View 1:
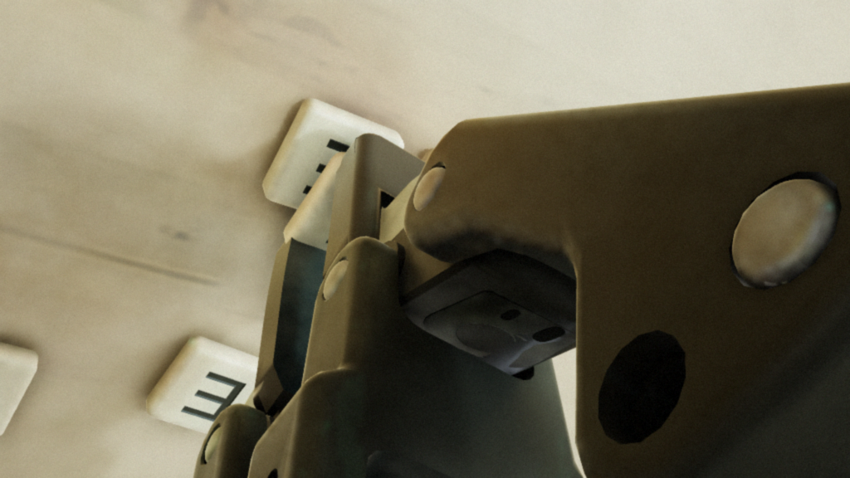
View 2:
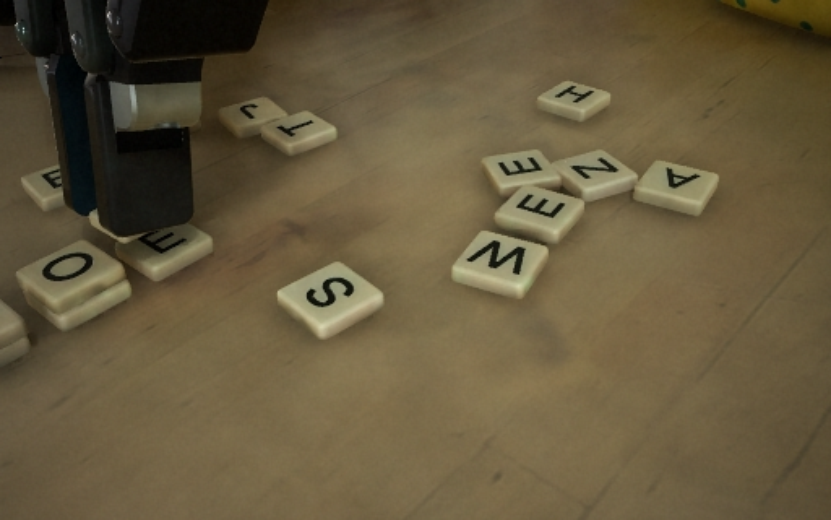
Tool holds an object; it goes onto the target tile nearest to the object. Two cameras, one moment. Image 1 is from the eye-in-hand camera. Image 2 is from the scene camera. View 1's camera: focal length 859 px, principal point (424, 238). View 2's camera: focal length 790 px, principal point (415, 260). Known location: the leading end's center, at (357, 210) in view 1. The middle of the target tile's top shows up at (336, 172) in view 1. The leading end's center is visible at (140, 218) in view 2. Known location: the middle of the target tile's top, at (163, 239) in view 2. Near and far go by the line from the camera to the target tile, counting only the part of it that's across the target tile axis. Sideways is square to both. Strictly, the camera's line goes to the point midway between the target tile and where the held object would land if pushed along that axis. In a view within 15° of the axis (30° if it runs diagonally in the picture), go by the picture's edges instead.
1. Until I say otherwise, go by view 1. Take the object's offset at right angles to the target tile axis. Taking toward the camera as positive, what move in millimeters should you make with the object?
4.0 mm
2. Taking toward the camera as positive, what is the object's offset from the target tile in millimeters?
-4.0 mm
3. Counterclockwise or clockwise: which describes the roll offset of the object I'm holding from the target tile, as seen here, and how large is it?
Clockwise, 3°.
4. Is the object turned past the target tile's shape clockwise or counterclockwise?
clockwise
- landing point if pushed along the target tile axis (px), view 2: (147, 242)
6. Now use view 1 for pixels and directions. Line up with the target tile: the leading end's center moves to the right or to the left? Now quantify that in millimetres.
0.8 mm left
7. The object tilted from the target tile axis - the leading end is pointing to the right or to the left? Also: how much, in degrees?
4° right
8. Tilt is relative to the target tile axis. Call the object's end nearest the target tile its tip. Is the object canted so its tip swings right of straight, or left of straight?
Right
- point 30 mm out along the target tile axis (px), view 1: (377, 272)
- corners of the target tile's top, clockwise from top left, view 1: (310, 104), (409, 144), (359, 232), (261, 200)
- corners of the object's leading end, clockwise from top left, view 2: (89, 224), (154, 193), (191, 211), (124, 245)
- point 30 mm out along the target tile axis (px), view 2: (135, 135)
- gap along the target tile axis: 7.5 mm
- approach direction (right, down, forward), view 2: [0.03, 0.81, 0.58]
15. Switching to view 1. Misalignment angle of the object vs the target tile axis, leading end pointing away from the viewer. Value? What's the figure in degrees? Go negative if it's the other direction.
-6
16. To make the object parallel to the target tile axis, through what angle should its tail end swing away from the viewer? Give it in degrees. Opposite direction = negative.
-6
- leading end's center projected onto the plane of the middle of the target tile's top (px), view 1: (347, 188)
